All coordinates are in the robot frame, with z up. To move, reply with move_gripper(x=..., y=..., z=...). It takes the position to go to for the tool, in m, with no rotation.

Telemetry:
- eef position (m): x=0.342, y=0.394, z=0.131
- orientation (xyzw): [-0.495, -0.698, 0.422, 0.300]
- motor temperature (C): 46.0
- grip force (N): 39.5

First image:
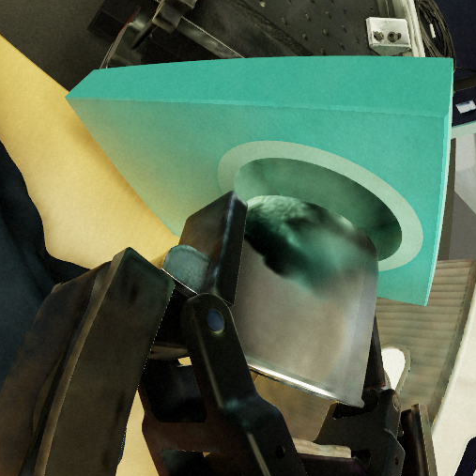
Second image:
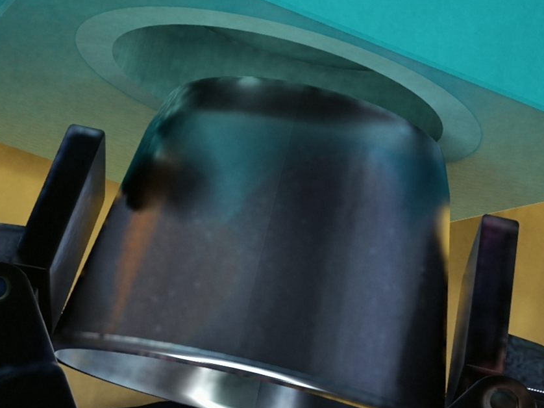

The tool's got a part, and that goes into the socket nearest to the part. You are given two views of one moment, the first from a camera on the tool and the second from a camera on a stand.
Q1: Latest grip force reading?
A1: 39.5 N
